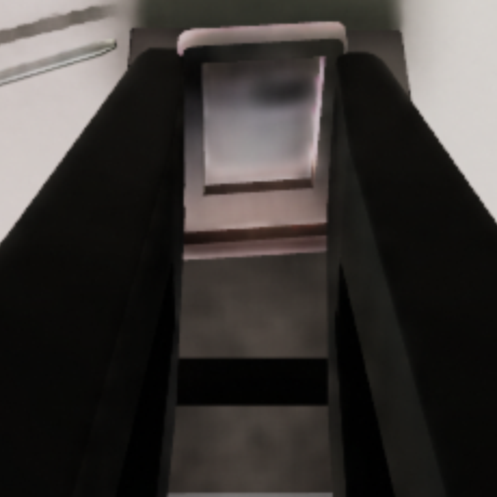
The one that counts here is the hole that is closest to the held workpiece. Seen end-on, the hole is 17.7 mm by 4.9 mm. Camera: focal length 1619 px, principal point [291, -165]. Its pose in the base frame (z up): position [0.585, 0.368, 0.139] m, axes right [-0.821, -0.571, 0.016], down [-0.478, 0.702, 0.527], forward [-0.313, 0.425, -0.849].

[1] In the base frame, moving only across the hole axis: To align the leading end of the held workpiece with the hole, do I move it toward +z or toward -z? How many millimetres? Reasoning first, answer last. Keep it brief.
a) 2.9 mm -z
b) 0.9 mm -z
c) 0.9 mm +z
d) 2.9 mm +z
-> Move to the right ≈ 2.0 mm, along [-0.84, -0.54, 0.04]
Move further from the camera ≈ 3.0 mm, along [-0.03, -0.02, -1.00]
z: 2.0 × 0.04 + 3.0 × -1.0 = -2.9 mm
Final answer: a
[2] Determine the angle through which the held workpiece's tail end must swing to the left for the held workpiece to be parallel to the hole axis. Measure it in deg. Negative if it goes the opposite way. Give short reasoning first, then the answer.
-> Leading end at [255, 244]
20 mm back along its center line: [246, 44]
If it were straight, that would be at [263, 38]
The difference has a component of 16.5 px to the left
At about 14.43 px/mm, that's 16.5 / 14.43 = 1.1 mm
Its tail end leans asin(1.1 / 20) = 3° that way, so its leading end points to the right
Final answer: -3
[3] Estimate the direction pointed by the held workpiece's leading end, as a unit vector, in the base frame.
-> [-0.59, 0.81, -0.03]
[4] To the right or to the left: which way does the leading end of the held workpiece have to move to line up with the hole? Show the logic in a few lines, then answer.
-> Leading end at [255, 244], hole at [274, 381]
Gap along the axis ≈ 19.0 mm
Pushed straight in, it lands at [249, 410]
Its miss has a component of 23.8 px to the left
Scale that way ≈ 12.06 px/mm
Offset = 23.8 / 12.06 = 2.0 mm
Final answer: Right
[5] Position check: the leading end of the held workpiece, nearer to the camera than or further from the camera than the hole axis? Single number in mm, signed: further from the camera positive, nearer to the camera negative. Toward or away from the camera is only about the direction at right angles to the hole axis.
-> -3.0
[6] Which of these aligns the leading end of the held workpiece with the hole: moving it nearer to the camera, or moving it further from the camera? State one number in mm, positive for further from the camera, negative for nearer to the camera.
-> 3.0
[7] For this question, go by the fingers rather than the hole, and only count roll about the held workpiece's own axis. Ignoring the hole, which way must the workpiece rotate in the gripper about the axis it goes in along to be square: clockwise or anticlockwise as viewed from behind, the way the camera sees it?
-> clockwise
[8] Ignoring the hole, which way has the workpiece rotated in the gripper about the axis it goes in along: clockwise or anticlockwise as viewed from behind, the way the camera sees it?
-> anticlockwise
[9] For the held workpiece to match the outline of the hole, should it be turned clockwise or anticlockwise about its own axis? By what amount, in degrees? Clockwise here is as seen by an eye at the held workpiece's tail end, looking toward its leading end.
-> Clockwise, 2°
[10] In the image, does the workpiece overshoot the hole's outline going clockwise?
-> No.
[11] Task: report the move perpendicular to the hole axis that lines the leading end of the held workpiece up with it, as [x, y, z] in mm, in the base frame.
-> [-1.8, -1.1, -2.9]
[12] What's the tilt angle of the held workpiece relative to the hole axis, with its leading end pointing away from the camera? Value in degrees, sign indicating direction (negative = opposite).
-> 2
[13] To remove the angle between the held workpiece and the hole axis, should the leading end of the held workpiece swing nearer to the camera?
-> Yes
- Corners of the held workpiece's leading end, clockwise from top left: [154, 238], [354, 225], [358, 250], [154, 264]
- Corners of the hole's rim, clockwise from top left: [169, 357], [377, 357], [382, 405], [167, 405]
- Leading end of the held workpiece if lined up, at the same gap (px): [282, 217]
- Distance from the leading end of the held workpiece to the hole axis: 3.6 mm
